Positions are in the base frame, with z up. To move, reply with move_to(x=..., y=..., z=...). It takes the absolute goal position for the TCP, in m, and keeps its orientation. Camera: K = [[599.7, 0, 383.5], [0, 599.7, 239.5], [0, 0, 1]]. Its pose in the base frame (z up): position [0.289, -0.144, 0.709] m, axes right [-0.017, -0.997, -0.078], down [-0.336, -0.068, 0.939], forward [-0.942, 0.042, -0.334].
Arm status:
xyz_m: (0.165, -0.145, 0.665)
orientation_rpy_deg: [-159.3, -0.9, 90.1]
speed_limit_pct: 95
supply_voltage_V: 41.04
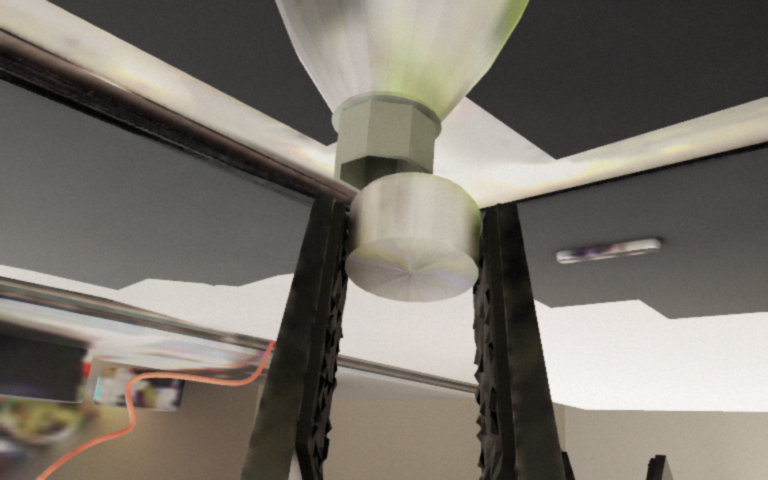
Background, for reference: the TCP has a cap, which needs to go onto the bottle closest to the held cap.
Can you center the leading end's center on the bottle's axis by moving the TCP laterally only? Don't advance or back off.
move_to(x=0.165, y=-0.137, z=0.665)
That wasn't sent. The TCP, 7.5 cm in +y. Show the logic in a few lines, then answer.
Now at (0.165, -0.145, 0.665)
Move by (0.000, 0.075, 0.000)
x: 0.165 + 0.000 = 0.165
y: -0.145 + 0.075 = -0.070
z: 0.665 + 0.000 = 0.665
Answer: move_to(x=0.165, y=-0.070, z=0.665)
